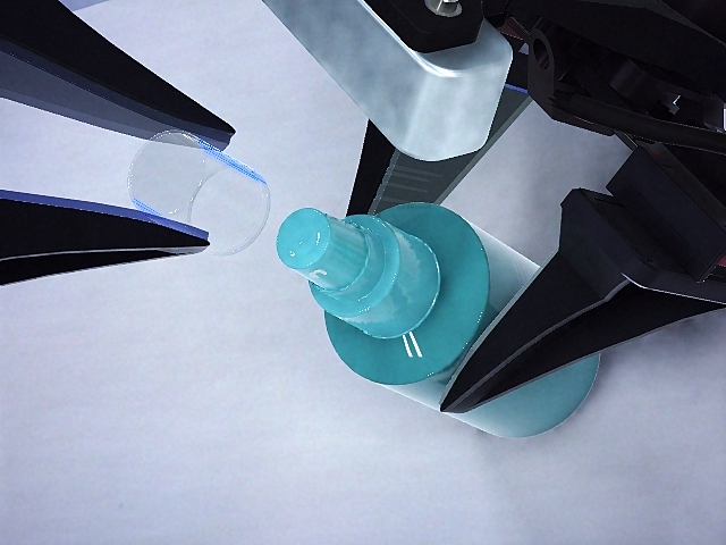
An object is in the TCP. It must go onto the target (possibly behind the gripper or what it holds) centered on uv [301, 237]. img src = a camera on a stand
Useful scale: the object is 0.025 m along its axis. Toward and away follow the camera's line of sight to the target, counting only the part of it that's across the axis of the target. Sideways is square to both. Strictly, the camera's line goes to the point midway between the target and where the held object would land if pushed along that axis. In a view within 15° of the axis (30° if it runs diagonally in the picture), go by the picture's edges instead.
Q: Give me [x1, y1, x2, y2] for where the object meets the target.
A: [120, 110, 390, 380]
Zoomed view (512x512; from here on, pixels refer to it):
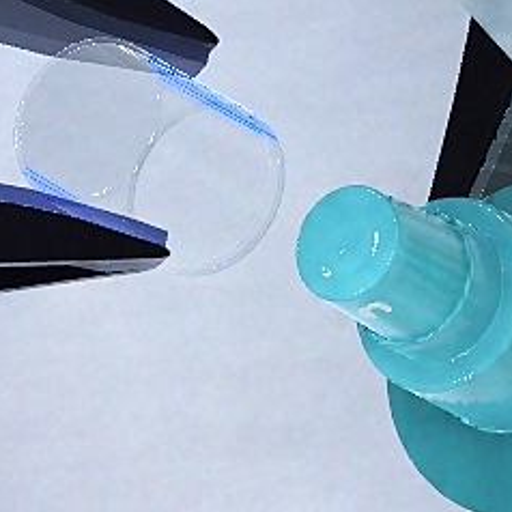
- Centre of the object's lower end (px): (206, 189)
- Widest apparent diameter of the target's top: 123 px
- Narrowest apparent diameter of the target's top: 97 px
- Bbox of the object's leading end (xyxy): [129, 103, 285, 275]
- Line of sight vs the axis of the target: 37 degrees
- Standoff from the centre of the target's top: 24.8 mm
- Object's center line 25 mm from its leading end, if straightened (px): (75, 118)
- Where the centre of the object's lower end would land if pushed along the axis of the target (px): (324, 252)
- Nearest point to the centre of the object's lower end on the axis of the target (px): (227, 177)
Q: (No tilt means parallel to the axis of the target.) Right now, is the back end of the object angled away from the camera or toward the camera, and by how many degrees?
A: Toward the camera, 3 degrees
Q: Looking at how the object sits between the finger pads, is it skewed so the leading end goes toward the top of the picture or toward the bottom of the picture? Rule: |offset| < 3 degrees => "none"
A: none
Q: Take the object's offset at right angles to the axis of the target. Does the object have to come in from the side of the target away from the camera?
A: Yes
